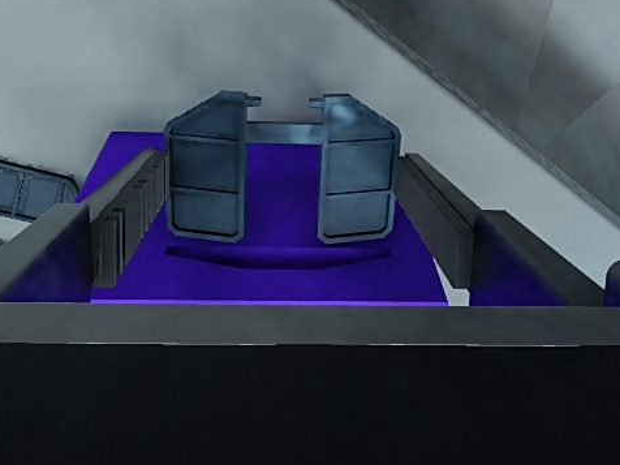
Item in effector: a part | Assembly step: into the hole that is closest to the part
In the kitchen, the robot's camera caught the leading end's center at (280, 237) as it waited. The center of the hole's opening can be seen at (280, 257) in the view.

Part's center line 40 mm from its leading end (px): (284, 104)
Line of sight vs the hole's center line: 46°
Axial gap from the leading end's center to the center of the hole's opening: 5 mm
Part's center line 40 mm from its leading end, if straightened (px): (285, 115)
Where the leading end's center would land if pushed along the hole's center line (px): (279, 251)
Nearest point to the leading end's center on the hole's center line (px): (280, 243)

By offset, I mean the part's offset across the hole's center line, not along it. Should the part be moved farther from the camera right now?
No

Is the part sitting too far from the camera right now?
Yes

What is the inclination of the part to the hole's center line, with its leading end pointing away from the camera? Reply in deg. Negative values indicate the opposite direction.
-10

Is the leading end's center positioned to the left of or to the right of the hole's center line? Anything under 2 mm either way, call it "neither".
neither
